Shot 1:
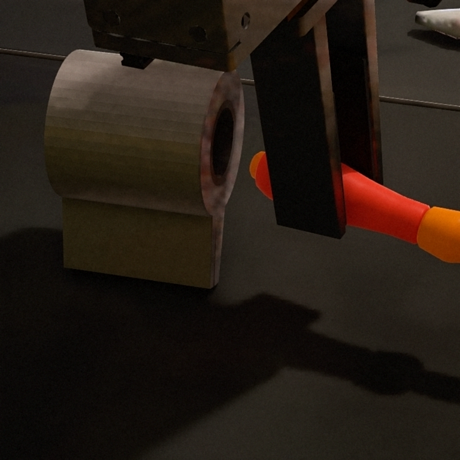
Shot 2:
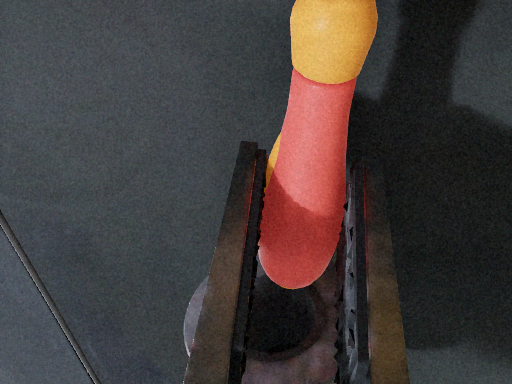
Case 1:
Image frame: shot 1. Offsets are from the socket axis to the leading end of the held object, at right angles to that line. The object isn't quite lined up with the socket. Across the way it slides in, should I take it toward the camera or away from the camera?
away
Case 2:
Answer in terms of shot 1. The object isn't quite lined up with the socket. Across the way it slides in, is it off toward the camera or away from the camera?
toward
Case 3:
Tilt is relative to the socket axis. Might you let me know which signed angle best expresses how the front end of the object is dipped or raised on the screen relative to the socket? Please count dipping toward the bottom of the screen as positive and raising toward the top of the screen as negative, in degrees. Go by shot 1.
-12°
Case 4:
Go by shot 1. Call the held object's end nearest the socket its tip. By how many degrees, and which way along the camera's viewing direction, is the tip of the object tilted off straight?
6° away from the camera
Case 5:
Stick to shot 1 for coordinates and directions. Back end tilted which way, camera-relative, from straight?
Toward the camera.
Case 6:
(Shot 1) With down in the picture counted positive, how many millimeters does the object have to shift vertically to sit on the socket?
-5.5 mm
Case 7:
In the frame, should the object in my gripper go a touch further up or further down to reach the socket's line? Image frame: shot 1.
up
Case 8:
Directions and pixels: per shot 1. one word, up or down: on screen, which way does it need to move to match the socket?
up
